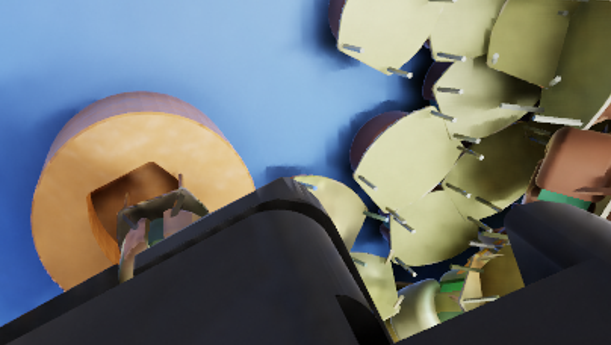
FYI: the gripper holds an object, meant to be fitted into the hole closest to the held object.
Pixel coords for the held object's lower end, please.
[172, 227]

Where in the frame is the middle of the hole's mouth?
[147, 226]

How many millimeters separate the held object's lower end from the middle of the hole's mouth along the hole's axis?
1.4 mm

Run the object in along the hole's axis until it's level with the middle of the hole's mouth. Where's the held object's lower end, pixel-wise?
[171, 225]

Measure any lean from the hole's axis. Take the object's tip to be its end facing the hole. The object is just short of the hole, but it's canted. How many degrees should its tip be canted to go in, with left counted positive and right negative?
+6°

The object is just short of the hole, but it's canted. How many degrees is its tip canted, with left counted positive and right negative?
-6°

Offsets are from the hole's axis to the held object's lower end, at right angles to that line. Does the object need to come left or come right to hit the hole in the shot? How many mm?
Left, 6.9 mm

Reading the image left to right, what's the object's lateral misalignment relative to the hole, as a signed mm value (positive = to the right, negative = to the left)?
+6.9 mm
